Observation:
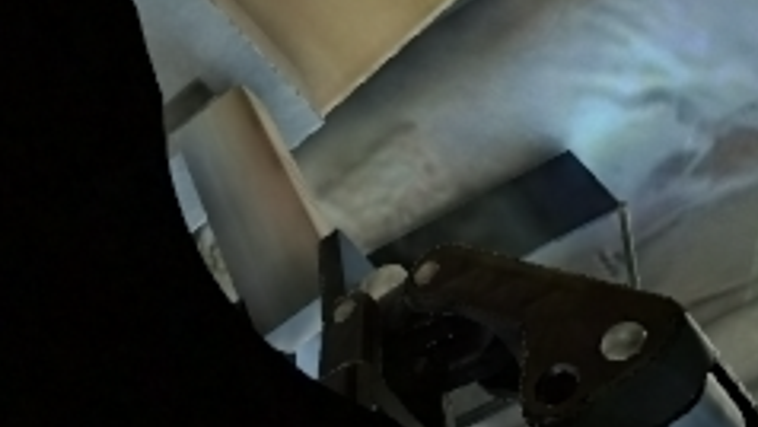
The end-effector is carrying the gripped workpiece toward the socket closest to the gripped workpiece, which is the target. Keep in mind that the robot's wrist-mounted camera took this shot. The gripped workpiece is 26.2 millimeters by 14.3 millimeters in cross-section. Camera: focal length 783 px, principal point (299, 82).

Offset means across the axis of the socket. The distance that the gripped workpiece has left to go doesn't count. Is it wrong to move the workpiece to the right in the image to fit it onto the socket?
Yes
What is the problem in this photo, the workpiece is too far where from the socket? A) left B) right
B
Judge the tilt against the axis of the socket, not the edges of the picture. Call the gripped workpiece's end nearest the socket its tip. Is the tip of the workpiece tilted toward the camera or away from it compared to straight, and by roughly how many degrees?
Toward the camera, 21°
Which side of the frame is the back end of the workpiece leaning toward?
Right
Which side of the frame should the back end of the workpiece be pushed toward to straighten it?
Left
